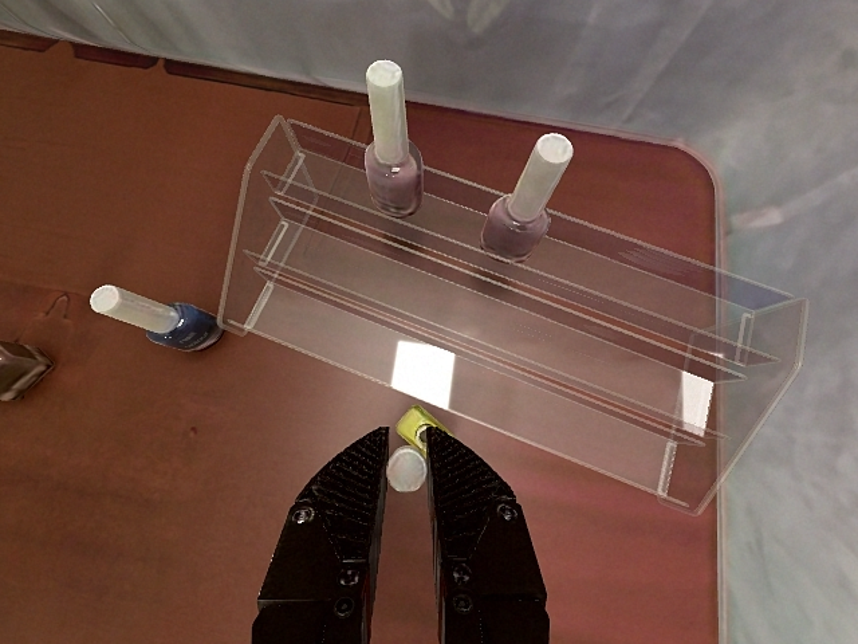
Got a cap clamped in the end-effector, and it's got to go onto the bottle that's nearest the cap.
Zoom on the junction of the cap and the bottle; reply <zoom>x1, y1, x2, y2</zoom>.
<zoom>350, 400, 490, 540</zoom>
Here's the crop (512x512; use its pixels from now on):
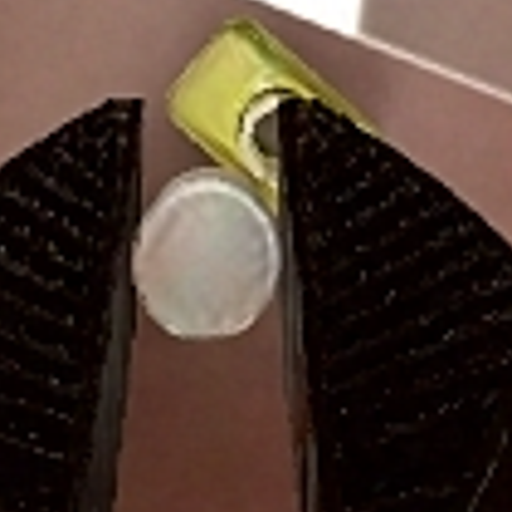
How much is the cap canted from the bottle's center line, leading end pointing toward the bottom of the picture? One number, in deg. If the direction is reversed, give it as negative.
3
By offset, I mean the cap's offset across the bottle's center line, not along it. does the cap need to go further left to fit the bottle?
no
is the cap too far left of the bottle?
yes
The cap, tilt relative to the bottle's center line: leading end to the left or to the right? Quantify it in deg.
Left, 1 deg
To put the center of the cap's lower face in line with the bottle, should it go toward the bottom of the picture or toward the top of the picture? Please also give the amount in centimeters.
Up, 1.00 cm
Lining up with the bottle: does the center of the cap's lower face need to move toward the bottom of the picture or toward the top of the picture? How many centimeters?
Up, 1.00 cm
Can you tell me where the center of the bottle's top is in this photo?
[279, 140]
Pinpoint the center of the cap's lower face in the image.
[210, 235]
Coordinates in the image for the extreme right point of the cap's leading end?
[273, 234]
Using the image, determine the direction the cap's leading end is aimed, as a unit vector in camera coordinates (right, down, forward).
[-0.04, 0.30, 0.95]
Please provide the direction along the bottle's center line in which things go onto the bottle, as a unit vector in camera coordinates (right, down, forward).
[-0.02, 0.25, 0.97]
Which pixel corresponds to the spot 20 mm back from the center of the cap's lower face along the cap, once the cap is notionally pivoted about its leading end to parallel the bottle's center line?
[203, 260]
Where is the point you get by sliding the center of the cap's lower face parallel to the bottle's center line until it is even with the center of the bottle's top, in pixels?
[215, 214]
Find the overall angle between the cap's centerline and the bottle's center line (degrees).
3 deg
